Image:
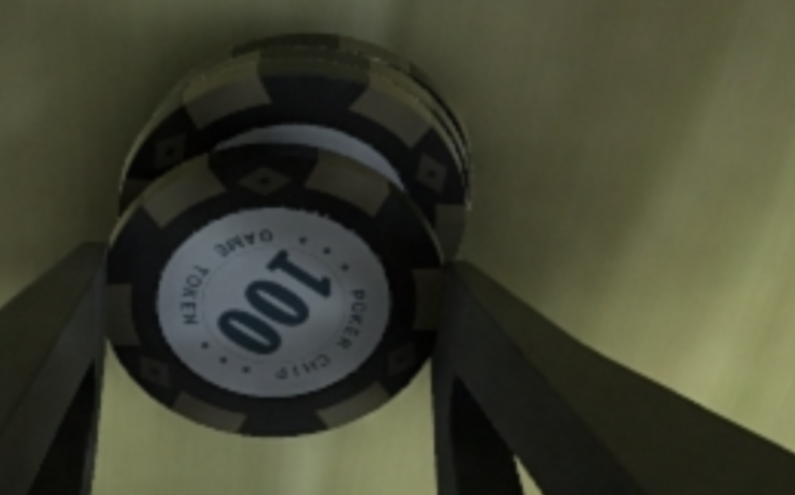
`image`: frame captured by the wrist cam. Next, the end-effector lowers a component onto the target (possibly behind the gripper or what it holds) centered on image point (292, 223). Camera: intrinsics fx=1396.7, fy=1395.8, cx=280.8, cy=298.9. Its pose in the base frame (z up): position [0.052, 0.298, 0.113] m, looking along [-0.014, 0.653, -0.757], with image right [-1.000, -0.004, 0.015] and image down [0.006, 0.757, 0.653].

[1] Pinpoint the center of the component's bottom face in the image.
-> (273, 291)
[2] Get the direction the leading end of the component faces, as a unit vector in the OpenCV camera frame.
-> [-0.01, -0.58, 0.81]
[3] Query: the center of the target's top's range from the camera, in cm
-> 16.1 cm
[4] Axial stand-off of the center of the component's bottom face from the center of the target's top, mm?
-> 2.9 mm
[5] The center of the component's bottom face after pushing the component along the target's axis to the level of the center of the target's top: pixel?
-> (273, 275)
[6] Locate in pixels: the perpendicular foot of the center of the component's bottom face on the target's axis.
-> (293, 238)
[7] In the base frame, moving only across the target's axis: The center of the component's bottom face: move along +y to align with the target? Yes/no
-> no
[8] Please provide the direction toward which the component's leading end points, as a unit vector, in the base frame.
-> [0.00, 0.09, -1.00]
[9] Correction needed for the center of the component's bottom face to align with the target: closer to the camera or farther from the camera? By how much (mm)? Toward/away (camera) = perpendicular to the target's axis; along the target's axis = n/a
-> closer, 7.8 mm
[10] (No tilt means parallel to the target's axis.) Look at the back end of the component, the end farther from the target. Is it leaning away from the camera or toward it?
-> Toward it
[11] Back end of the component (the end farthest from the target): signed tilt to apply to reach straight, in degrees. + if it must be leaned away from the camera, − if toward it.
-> 5°
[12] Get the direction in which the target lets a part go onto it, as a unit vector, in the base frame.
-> [0.00, 0.00, -1.00]
